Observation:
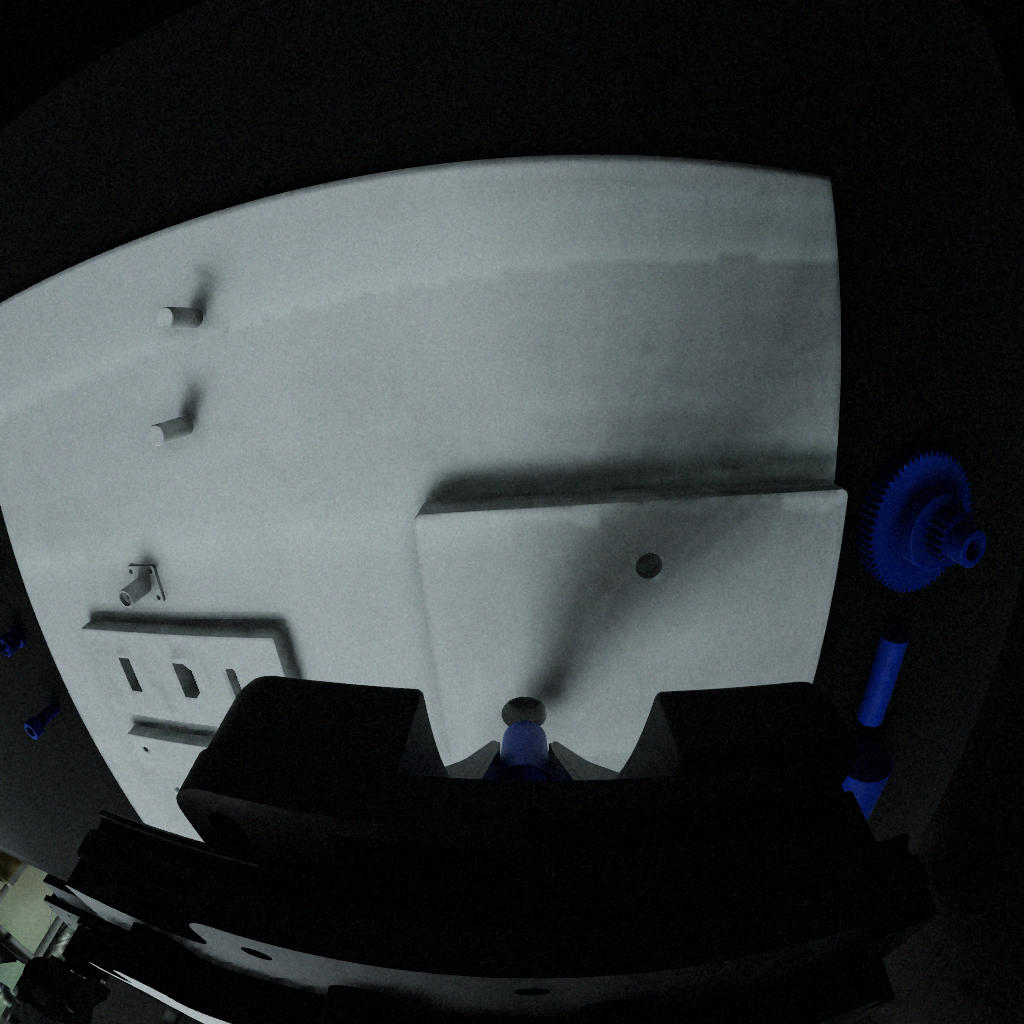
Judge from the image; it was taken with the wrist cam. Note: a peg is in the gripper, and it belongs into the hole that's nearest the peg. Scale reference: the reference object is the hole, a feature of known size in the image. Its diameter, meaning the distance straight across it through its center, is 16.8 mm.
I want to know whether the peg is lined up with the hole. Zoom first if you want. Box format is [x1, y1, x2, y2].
[390, 660, 630, 900]
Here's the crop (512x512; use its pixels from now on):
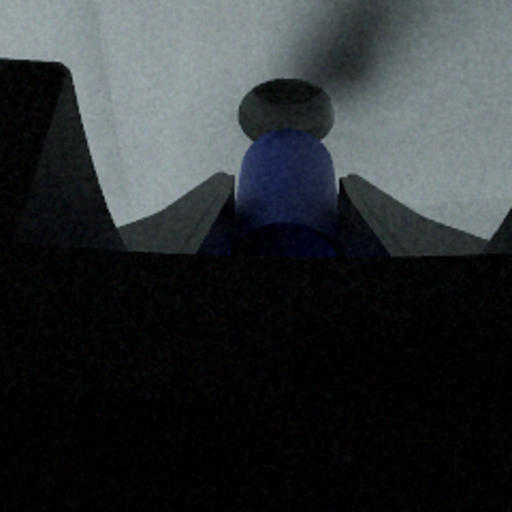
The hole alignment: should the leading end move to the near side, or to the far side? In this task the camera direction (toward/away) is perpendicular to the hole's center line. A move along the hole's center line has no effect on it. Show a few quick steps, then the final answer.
Leading end at (287, 171), hole at (286, 115)
Gap along the axis ≈ 12.3 mm
Pushed straight in, it lands at (287, 125)
Its miss has a component of 9.8 px to the far side
Scale that way ≈ 4.19 px/mm
Offset = 9.8 / 4.19 = 2.3 mm
Final answer: Near side
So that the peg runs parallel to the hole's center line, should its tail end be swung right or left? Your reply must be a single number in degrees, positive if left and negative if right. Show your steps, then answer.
Leading end at (287, 171)
30 mm back along its center line: (286, 230)
If it were straight, that would be at (288, 303)
The difference has a component of 1.2 px left
At about 6.86 px/mm, that's 1.2 / 6.86 = 0.2 mm
Its tail end leans asin(0.2 / 30) = 0° that way
Final answer: 0
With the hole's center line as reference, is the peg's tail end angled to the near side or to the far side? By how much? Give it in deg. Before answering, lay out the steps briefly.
If it were straight, the peg would be seen about 43° from end-on
It's seen about 17° from end-on
Its tail end leans 43 - 17 = 26° to the near side, so its leading end points to the far side
Final answer: Near side, 26°
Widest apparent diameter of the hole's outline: 96 px
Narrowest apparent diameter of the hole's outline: 71 px
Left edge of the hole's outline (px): (238, 116)
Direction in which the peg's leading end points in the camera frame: [0.03, 0.14, 0.99]
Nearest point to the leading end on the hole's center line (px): (287, 161)
